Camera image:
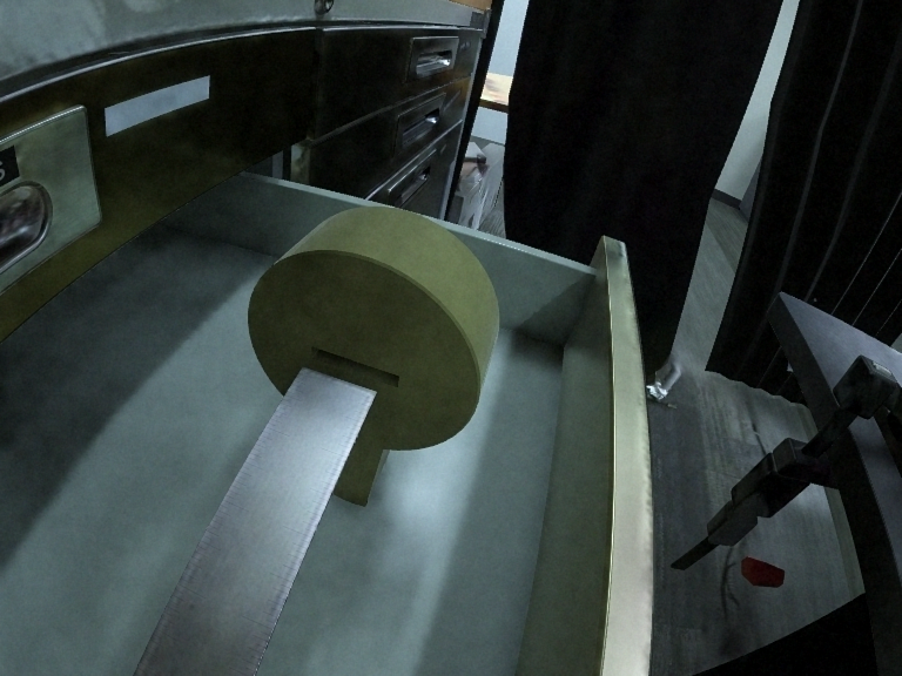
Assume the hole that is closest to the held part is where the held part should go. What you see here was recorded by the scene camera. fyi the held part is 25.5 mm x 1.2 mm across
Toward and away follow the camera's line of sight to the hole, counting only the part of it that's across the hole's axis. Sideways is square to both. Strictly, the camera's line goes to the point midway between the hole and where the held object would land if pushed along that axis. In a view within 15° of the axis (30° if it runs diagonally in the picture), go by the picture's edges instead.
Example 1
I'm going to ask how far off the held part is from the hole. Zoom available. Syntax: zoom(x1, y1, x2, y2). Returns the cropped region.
zoom(40, 246, 470, 676)
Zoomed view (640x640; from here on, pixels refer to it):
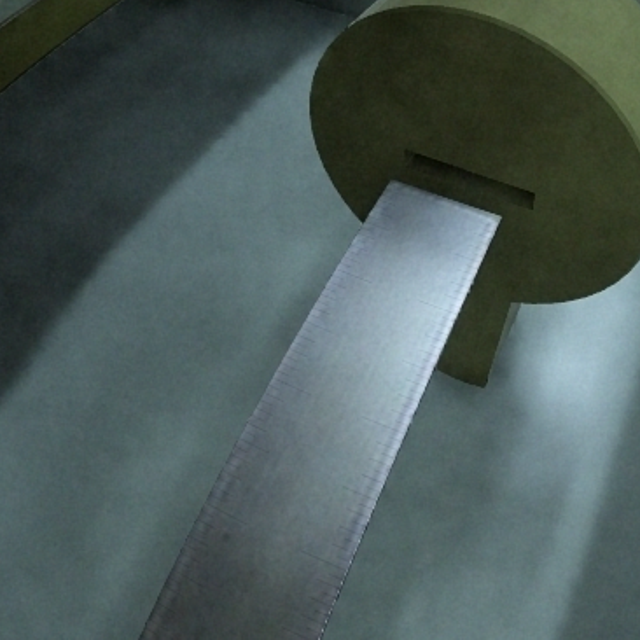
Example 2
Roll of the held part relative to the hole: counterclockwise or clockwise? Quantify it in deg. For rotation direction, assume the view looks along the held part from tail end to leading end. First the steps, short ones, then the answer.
Across its leading end, its midline runs from (391, 180) to (502, 218)
Matched to the hole, that would run from (391, 181) to (502, 216)
So it's rolled about 2° clockwise
Answer: clockwise, 2°
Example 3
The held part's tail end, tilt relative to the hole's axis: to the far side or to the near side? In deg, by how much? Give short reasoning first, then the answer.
Leading end at (445, 198)
50 mm back along its center line: (339, 402)
If it were straight, that would be at (327, 393)
The difference has a component of 2.5 px to the far side
At about 1.94 px/mm, that's 2.5 / 1.94 = 1.3 mm
Its tail end leans asin(1.3 / 50) = 1° that way, so its leading end points to the near side
Answer: far side, 1°
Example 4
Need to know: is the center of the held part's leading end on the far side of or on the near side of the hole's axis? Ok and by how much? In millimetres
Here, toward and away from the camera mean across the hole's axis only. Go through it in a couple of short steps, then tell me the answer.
Leading end at (445, 198), hole at (467, 179)
Gap along the axis ≈ 3.4 mm
Pushed straight in, it lands at (452, 188)
Its miss has a component of 15.7 px to the far side
Scale that way ≈ 3.09 px/mm
Offset = 15.7 / 3.09 = 5.1 mm
Answer: far side, 5.1 mm
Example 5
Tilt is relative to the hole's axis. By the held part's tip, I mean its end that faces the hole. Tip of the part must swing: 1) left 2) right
2
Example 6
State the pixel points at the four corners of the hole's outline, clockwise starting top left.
(404, 148), (535, 193), (532, 210), (404, 166)
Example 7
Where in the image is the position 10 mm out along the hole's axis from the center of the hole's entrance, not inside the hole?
(447, 211)
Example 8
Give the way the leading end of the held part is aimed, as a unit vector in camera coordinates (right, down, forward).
[0.22, -0.63, 0.74]
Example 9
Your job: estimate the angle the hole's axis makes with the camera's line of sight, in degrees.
49°
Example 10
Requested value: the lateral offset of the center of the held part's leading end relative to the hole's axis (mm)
5.4 mm
